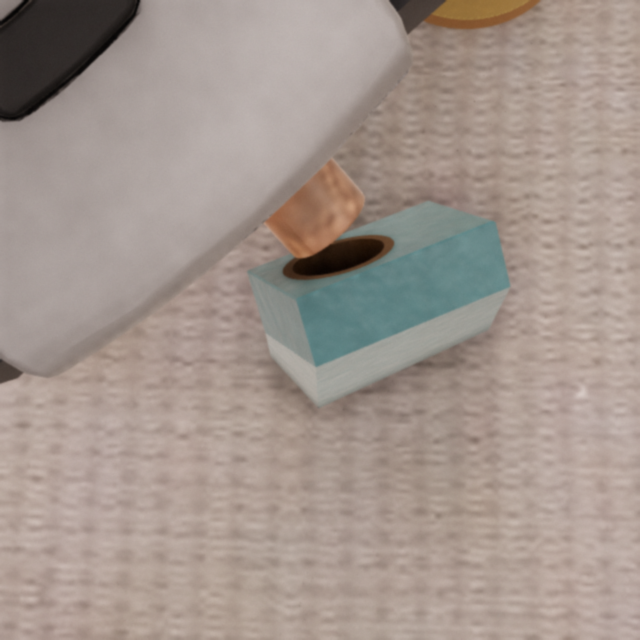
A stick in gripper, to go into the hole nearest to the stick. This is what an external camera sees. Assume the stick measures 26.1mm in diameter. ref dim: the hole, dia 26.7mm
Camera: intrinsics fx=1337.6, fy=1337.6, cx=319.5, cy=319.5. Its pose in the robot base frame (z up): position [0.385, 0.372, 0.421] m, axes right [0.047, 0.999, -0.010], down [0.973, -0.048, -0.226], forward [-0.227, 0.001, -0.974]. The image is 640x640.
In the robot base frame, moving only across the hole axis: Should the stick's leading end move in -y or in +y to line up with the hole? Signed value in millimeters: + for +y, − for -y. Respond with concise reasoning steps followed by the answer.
Move right ≈ 0.0 mm, along [-0.21, 0.97, 0.08]
Move away from the camera ≈ -0.4 mm, along [-0.53, -0.05, -0.84]
y: 0.0 × 0.97 + -0.4 × -0.05 = 0.0 mm
Answer: 0.0
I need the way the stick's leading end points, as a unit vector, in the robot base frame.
[0.62, 0.60, -0.51]
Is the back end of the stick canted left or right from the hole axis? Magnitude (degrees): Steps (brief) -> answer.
Leading end at (329, 226)
10 mm back along its center line: (307, 200)
If it were straight, that would be at (320, 193)
The difference has a component of 15.2 px left
At about 3.61 px/mm, that's 15.2 / 3.61 = 4.2 mm
Its back end leans asin(4.2 / 10) = 25° that way, so its leading end points right
Answer: left, 25 degrees
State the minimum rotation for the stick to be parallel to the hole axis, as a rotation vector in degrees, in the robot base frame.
[-12, -5, -21]
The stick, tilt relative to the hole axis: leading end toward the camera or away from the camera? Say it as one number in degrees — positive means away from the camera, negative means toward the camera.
4
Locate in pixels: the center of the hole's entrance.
(338, 256)
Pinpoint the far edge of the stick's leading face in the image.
(324, 212)
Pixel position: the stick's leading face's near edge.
(335, 241)
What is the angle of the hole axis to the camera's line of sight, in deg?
73 degrees
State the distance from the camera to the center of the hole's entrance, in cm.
37.8 cm
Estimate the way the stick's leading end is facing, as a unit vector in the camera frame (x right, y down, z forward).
[0.64, 0.68, 0.35]
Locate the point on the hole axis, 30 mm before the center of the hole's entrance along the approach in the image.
(310, 155)
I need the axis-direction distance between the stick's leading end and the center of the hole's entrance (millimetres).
9.1 mm
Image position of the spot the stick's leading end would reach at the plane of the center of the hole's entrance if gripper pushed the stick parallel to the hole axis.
(338, 256)
